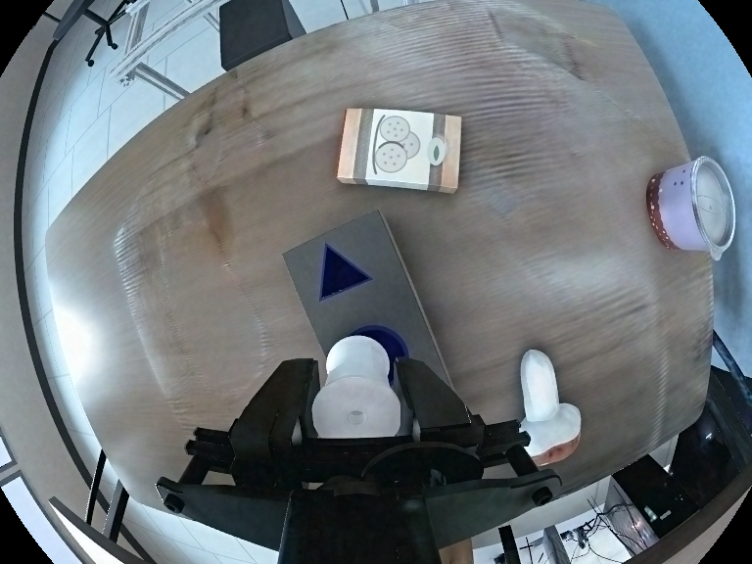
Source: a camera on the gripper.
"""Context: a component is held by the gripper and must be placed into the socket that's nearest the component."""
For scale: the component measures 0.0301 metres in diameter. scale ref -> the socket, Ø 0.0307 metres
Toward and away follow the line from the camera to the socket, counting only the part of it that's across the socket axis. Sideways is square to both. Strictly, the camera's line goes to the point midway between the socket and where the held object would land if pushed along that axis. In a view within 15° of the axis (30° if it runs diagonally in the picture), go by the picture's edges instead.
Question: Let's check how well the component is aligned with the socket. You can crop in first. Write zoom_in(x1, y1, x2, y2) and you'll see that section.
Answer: zoom_in(270, 290, 420, 440)
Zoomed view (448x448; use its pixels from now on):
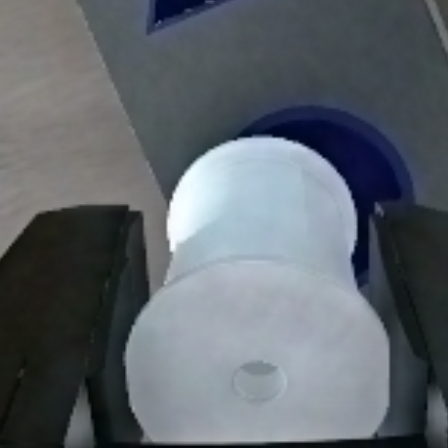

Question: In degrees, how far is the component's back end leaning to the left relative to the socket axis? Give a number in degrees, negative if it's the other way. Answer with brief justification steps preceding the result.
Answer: Leading end at x=262, y=225
30 mm back along its center line: x=260, y=307
If it were straight, that would be at x=221, y=305
The difference has a component of 36.3 px to the right
At about 7.75 px/mm, that's 36.3 / 7.75 = 4.7 mm
Its back end leans asin(4.7 / 30) = 9° that way, so its leading end points to the left
Final answer: -9
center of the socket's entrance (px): x=312, y=204
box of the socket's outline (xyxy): [225, 119, 401, 283]
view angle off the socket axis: 21°
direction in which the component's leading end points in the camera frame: [-0.05, -0.09, 0.99]
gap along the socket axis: 11.9 mm
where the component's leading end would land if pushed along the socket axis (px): x=274, y=200
